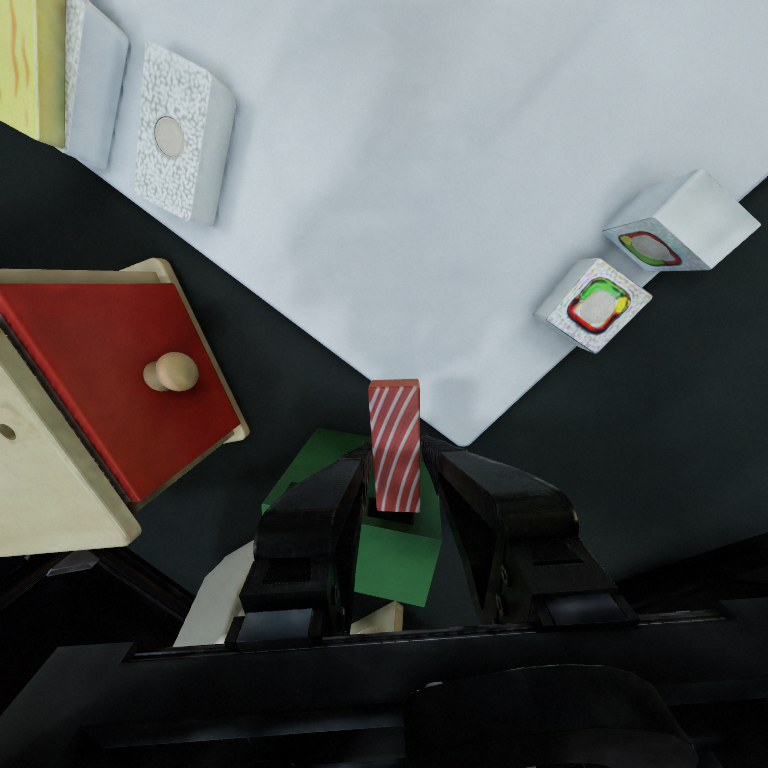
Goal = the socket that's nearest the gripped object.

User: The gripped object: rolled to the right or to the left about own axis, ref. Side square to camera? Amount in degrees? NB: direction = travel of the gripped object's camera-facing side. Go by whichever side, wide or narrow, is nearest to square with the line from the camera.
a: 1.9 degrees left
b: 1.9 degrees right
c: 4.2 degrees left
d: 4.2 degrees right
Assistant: c
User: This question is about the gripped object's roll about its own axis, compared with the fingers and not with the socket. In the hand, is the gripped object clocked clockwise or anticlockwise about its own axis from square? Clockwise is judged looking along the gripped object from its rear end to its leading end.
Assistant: clockwise
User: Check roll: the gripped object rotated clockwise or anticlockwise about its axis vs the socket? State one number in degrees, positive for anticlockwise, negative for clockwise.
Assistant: 2.5
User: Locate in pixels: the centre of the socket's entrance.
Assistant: [390, 510]
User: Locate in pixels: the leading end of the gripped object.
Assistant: [398, 505]
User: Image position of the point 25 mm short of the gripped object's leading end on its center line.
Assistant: [397, 468]
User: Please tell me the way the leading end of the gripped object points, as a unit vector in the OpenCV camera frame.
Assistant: [0.05, 0.94, 0.34]
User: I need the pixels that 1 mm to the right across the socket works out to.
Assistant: 1.7
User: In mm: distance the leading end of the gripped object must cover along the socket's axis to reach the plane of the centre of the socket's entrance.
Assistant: 5 mm
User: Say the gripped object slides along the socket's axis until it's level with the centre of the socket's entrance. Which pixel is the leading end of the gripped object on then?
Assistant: [397, 511]
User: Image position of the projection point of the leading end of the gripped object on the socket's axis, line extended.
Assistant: [391, 503]
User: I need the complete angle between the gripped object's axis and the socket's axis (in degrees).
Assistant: 9.5
